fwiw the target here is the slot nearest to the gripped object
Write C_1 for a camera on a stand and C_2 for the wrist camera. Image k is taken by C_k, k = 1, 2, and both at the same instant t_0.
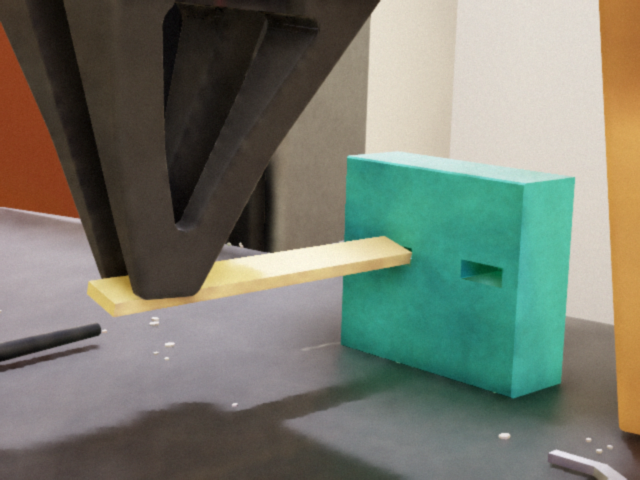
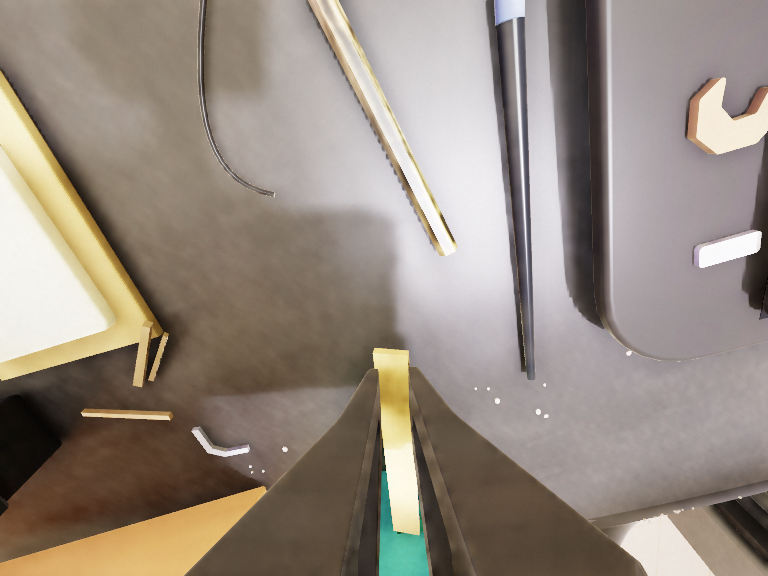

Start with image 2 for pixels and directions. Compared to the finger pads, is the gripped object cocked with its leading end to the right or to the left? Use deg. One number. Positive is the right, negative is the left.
1.6
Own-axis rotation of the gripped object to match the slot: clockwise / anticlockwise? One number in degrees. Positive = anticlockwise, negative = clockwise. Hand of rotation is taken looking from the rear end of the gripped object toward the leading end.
13.7
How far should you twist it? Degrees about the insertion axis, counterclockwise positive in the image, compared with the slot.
+13.7
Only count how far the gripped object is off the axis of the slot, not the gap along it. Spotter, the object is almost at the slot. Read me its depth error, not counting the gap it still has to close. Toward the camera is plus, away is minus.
+2 mm
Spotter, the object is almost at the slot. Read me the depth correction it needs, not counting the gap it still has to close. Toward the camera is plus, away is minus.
-2 mm
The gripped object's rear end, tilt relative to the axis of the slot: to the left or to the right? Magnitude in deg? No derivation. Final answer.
right, 0.8°
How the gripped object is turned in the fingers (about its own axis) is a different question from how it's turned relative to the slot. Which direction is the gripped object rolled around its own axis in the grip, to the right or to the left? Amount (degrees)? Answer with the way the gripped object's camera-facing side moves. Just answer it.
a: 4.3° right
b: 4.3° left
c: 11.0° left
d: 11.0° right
c
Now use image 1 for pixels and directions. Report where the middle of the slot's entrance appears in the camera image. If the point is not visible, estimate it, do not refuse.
(393, 253)
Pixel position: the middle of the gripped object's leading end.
(397, 249)
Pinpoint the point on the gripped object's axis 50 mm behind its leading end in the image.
(242, 274)
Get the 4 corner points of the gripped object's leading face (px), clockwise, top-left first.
(384, 235), (414, 252), (411, 263), (382, 246)
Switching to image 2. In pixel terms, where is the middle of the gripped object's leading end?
(406, 529)
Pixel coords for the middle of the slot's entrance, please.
(411, 526)
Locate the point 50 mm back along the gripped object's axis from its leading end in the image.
(399, 440)
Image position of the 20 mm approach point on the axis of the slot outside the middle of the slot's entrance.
(408, 494)
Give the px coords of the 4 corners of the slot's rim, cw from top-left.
(396, 522), (425, 519), (427, 530), (397, 534)
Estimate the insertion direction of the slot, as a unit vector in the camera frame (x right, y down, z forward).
[0.09, 0.91, 0.40]
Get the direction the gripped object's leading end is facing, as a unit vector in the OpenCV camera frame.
[0.08, 0.91, 0.40]
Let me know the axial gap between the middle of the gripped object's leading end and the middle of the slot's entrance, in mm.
1 mm
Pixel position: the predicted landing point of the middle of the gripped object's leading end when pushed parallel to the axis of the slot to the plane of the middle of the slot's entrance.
(406, 530)
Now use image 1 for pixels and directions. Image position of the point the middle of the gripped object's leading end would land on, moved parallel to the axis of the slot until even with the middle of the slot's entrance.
(399, 249)
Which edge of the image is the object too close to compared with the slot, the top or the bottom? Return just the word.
top
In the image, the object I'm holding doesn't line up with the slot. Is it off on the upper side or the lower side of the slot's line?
upper
